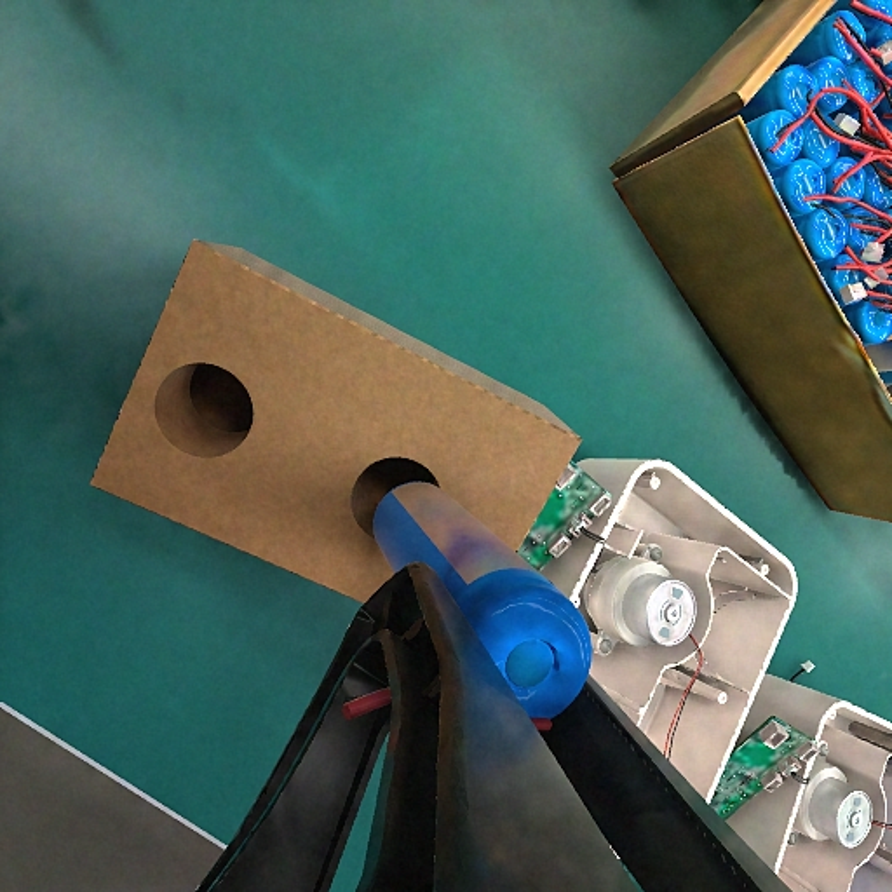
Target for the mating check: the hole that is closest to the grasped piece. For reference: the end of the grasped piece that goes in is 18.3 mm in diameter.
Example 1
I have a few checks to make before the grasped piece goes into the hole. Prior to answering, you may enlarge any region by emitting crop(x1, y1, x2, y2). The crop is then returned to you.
crop(230, 360, 630, 760)
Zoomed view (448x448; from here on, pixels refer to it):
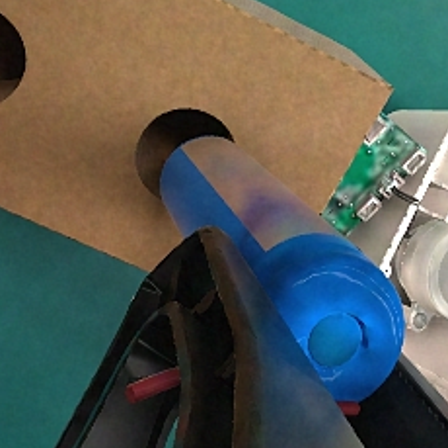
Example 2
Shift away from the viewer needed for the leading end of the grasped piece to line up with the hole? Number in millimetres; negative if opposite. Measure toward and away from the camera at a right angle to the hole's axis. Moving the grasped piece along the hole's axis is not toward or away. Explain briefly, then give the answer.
Leading end at (205, 181), hole at (186, 157)
Gap along the axis ≈ 3.3 mm
Pushed straight in, it lands at (205, 175)
Its miss has a component of 17.9 px away from the viewer
Scale that way ≈ 4.83 px/mm
Offset = 17.9 / 4.83 = 3.7 mm
Answer: -3.7
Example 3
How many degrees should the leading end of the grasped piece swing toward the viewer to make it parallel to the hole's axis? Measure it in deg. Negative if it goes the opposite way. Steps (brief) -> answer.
Leading end at (205, 181)
50 mm back along its center line: (289, 284)
If it were straight, that would be at (214, 322)
The difference has a component of 29.3 px toward the viewer
At about 7.06 px/mm, that's 29.3 / 7.06 = 4.2 mm
Its tail end leans asin(4.2 / 50) = 5° that way, so its leading end points away from the viewer
Answer: 5
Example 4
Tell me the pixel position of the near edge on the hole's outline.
(184, 108)
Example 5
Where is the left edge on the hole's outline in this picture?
(134, 159)
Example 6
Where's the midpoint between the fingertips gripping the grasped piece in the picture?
(262, 302)
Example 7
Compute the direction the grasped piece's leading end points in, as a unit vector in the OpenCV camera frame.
[-0.26, -0.16, 0.95]
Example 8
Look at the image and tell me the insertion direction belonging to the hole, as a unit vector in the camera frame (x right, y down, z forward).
[-0.07, -0.25, 0.97]
